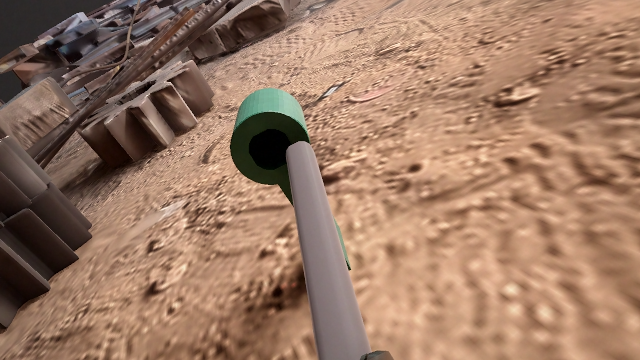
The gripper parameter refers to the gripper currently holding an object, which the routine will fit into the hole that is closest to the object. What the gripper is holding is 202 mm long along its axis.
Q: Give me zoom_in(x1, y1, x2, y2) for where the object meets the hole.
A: zoom_in(210, 70, 380, 240)
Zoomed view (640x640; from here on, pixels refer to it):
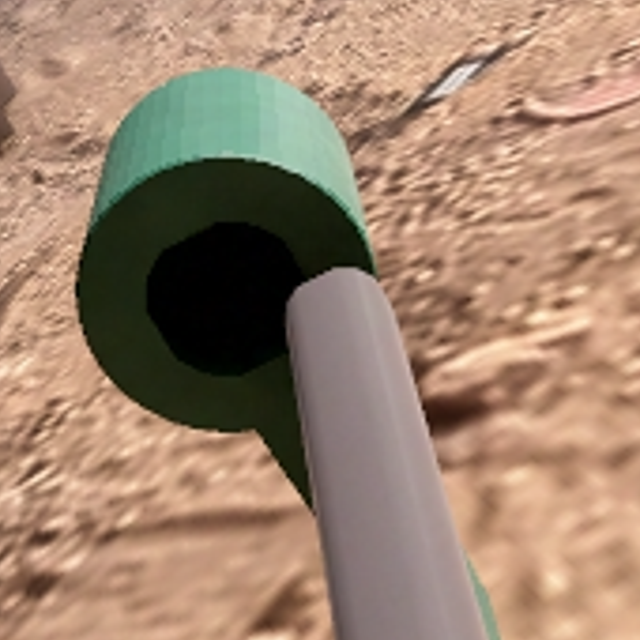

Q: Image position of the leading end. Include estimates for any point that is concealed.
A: [339, 316]

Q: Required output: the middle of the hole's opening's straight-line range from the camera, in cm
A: 14.8 cm

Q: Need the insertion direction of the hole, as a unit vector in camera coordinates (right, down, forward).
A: [-0.11, -0.44, 0.89]

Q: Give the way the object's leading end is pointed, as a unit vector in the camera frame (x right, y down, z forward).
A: [-0.15, -0.53, 0.84]

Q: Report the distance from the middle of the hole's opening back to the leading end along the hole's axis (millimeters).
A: 9

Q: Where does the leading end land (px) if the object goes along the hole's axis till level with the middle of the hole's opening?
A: [333, 279]

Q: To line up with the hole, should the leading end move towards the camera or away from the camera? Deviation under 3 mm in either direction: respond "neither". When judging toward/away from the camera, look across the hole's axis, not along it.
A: neither

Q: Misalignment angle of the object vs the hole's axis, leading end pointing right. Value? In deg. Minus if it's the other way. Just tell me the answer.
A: -2

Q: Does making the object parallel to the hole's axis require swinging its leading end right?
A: Yes

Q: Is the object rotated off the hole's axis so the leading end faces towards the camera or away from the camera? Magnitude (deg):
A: 6° towards

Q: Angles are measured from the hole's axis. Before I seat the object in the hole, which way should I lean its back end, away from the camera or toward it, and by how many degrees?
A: Toward the camera, by 6 degrees.

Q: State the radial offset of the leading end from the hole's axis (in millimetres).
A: 10
